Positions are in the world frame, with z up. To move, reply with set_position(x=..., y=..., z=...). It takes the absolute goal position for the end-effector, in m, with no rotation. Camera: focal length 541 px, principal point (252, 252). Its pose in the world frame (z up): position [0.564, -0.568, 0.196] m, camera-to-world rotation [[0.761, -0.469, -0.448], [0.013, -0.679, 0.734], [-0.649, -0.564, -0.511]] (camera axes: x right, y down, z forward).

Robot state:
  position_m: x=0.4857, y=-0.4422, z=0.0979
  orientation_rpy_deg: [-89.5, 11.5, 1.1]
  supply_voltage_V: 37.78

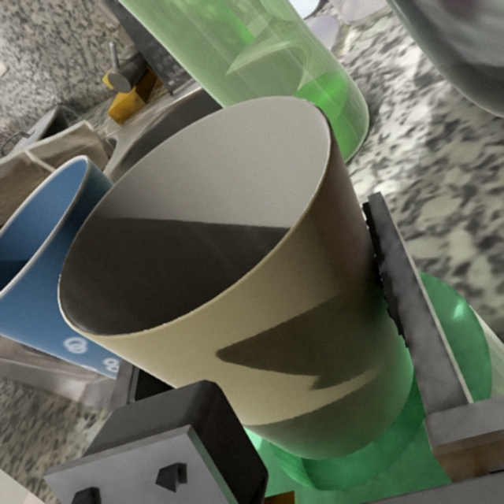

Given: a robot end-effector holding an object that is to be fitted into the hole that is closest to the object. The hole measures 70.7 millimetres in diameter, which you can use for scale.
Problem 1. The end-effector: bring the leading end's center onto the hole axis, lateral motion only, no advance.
set_position(x=0.4846, y=-0.4425, z=0.0979)
